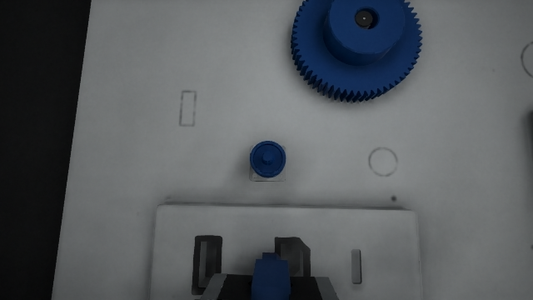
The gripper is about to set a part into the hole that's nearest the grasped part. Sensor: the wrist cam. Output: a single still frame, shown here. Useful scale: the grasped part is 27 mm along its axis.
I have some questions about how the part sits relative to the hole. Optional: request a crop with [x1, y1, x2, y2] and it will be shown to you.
[230, 200, 330, 300]
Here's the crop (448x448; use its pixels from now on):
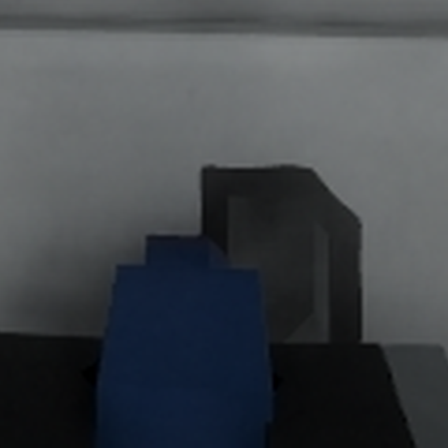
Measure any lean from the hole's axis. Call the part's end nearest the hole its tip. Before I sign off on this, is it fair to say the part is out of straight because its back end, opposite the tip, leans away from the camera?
Yes
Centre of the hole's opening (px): [278, 297]
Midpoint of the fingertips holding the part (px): [183, 416]
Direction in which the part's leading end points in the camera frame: [0.04, 0.00, 1.00]
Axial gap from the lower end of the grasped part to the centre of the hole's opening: 0.1 cm
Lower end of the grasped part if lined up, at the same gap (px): [280, 302]
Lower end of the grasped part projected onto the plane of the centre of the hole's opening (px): [186, 319]
